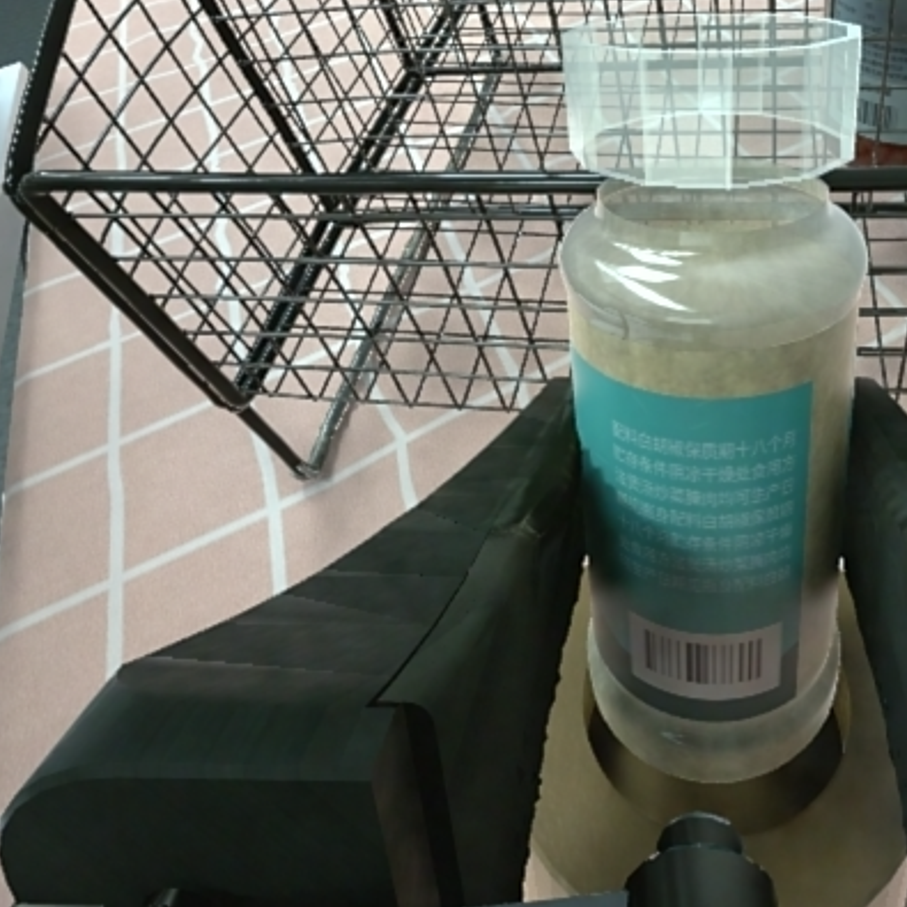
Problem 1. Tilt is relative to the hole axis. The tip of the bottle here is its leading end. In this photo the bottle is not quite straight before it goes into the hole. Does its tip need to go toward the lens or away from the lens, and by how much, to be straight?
Away from the lens, 3°
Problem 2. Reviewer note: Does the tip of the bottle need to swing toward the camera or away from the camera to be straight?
The tip needs to swing 3° away from the camera.
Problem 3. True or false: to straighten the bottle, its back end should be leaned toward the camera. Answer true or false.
true
